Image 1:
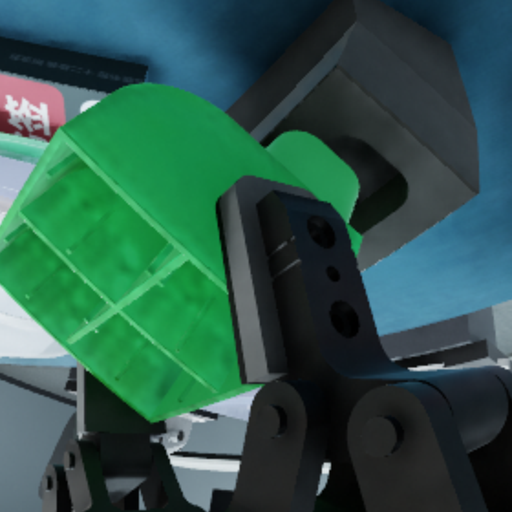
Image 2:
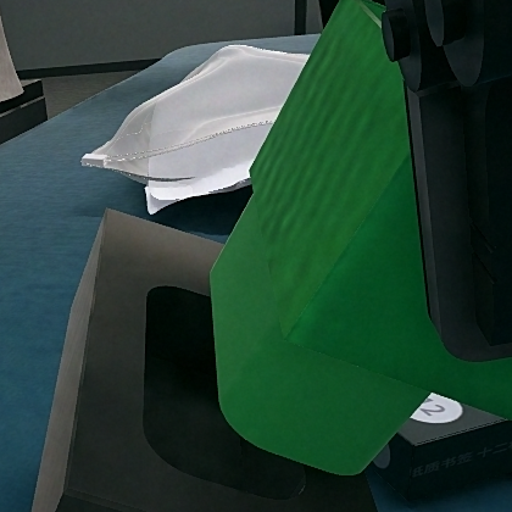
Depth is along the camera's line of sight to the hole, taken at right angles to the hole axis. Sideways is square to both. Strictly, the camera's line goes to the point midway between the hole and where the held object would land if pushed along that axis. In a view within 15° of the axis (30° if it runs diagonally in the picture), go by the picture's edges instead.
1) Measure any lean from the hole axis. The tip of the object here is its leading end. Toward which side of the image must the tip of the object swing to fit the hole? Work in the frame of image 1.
Left
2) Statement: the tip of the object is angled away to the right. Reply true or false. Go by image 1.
true
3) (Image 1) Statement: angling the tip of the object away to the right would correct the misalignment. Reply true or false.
false
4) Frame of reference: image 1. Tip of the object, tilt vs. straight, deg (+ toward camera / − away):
-3°
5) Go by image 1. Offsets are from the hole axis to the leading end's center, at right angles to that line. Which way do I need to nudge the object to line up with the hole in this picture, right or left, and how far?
Right, 13 mm
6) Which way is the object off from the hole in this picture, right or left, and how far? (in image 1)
Left, 13 mm
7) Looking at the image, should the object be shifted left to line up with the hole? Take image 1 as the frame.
No
